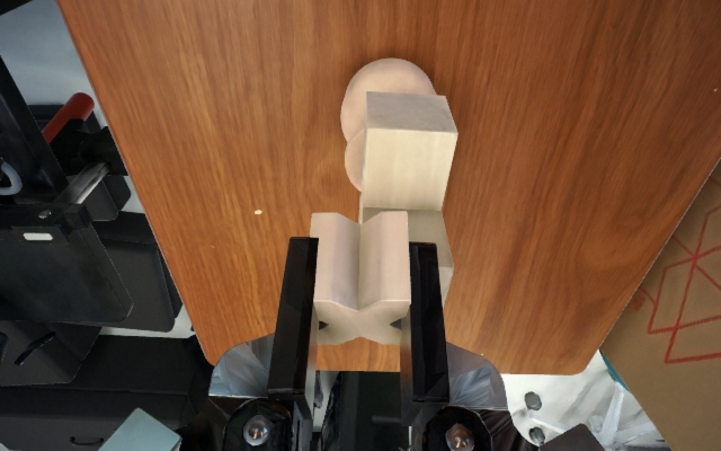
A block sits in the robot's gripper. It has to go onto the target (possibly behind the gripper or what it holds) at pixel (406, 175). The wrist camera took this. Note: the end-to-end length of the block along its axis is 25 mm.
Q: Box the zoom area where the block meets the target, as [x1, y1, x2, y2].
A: [200, 10, 520, 330]
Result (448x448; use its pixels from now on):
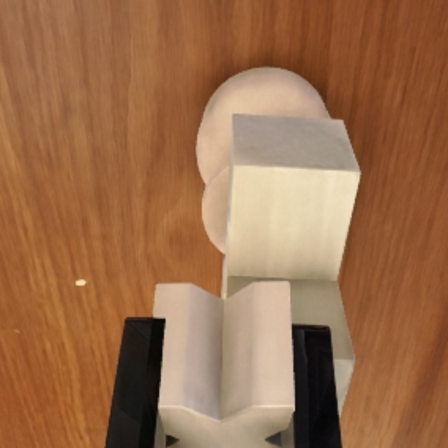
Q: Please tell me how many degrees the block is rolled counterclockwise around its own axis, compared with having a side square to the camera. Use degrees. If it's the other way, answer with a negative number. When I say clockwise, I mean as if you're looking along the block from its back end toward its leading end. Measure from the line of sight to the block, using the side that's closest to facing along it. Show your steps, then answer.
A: Across its leading end, its midline runs from [163, 321] to [288, 319]
Square to the camera, that would run from [163, 318] to [287, 322]
So it's rolled about 4° counterclockwise
So: 4
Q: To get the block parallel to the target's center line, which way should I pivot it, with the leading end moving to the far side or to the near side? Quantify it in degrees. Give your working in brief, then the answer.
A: If it were straight, the block would be seen about 43° from end-on
It's seen about 54° from end-on
Its back end leans 54 - 43 = 11° to the far side, so its leading end points to the near side
So: Far side, 11°
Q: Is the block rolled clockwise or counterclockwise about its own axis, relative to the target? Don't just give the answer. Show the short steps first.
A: Across its leading end, its midline runs from [163, 321] to [288, 319]
Matched to the target, that would run from [163, 317] to [287, 323]
So it's rolled about 6° counterclockwise
So: Counterclockwise
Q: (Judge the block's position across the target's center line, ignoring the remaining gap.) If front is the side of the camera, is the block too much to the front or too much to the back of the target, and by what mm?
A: Too much to the front, 5.7 mm.
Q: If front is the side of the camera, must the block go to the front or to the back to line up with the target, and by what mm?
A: To the back, 5.7 mm.
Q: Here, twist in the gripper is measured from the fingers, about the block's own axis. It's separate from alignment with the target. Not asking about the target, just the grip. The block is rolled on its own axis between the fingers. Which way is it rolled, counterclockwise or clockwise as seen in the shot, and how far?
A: Counterclockwise, 5°
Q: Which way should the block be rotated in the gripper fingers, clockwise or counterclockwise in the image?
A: Clockwise
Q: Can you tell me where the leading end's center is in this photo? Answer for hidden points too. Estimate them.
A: [225, 320]
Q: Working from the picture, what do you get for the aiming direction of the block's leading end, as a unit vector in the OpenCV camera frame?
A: [0.03, -0.79, 0.61]
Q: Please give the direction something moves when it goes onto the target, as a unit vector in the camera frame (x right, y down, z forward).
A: [0.02, -0.66, 0.76]
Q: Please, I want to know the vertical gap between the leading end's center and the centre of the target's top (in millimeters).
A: 37.4 mm
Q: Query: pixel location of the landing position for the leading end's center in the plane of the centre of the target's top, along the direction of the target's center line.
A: [228, 214]
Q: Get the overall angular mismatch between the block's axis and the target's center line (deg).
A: 11°
